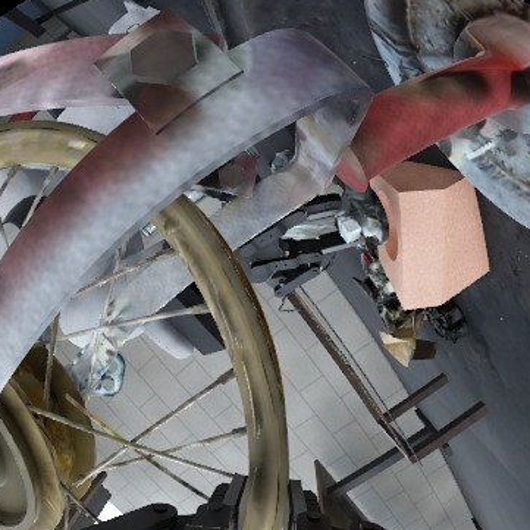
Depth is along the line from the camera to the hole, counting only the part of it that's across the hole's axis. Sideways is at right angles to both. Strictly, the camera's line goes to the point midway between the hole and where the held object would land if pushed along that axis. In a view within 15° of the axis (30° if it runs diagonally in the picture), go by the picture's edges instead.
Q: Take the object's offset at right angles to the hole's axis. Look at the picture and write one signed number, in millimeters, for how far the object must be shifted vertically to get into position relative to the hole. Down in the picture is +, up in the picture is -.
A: +17 mm

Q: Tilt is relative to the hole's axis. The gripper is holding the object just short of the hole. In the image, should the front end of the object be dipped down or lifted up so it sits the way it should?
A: down

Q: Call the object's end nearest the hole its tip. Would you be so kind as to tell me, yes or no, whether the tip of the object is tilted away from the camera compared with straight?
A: Yes

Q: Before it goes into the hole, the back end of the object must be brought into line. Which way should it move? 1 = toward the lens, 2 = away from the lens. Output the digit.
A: 2
